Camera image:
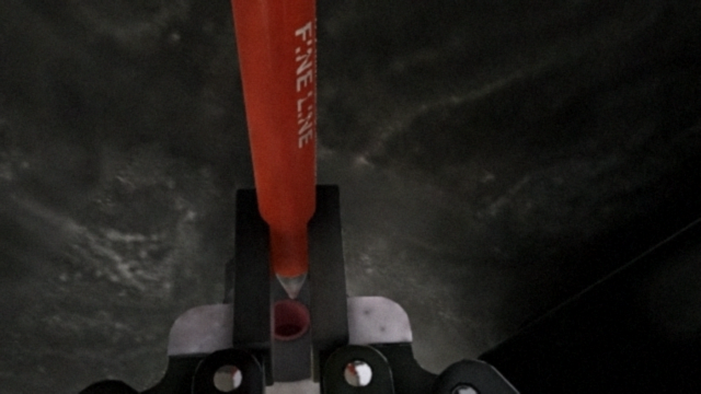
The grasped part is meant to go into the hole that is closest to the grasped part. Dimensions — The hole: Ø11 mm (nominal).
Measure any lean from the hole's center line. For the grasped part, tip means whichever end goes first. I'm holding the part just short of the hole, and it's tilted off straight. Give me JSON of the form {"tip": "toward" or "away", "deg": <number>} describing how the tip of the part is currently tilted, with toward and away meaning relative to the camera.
{"tip": "away", "deg": 8.4}

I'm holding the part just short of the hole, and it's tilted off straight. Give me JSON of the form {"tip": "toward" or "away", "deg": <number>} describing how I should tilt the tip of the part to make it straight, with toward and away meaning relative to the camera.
{"tip": "toward", "deg": 8.4}

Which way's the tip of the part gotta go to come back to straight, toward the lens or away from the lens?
Toward

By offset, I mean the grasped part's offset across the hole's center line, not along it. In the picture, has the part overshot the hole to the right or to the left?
It has overshot to the right.

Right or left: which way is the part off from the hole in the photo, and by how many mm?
Right, 2.1 mm

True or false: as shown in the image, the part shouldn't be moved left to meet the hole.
False
